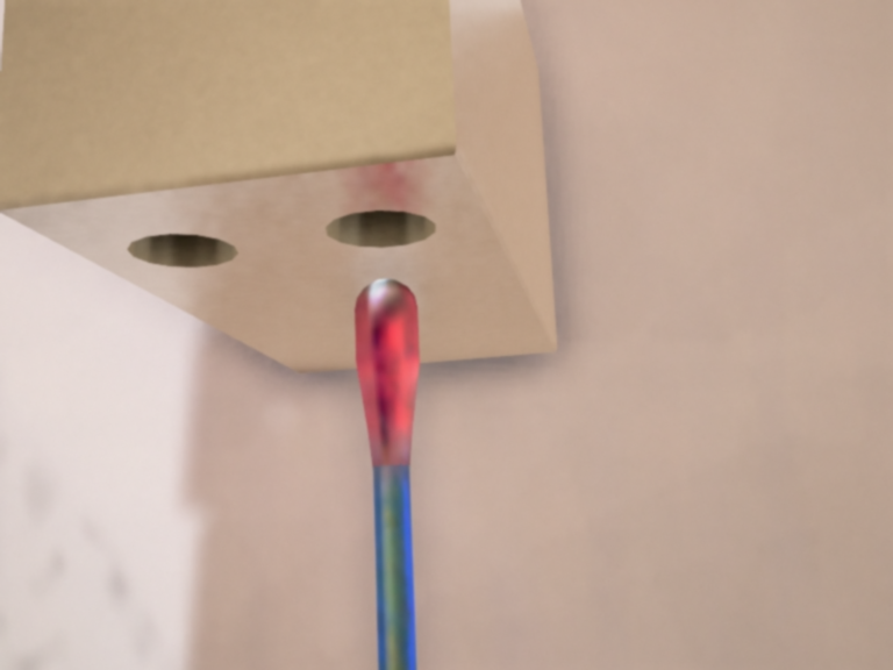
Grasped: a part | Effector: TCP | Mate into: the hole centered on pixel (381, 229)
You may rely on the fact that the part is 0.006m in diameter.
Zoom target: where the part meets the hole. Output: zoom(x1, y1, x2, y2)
zoom(190, 150, 650, 610)
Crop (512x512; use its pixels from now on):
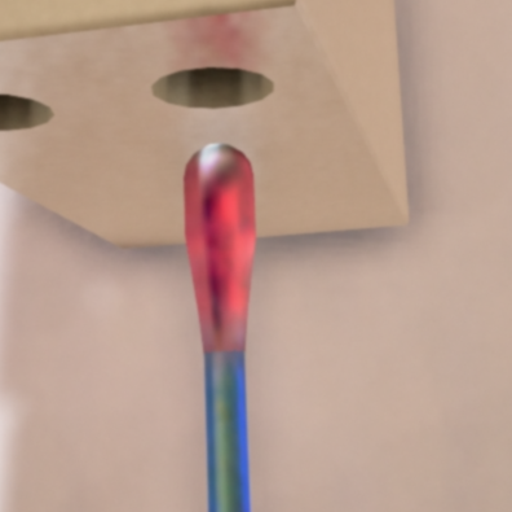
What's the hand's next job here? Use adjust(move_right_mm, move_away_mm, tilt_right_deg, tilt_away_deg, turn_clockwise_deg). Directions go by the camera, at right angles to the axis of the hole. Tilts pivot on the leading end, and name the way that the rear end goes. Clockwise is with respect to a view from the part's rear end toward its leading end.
adjust(-0.3, -8.4, 0, -1, 0)
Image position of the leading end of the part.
(217, 144)
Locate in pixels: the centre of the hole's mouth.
(212, 88)
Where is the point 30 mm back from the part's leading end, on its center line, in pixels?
(229, 508)
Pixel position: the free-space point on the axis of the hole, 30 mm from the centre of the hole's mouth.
(224, 481)
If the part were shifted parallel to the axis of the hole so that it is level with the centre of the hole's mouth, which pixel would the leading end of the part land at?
(217, 121)
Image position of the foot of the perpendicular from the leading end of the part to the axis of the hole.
(213, 114)
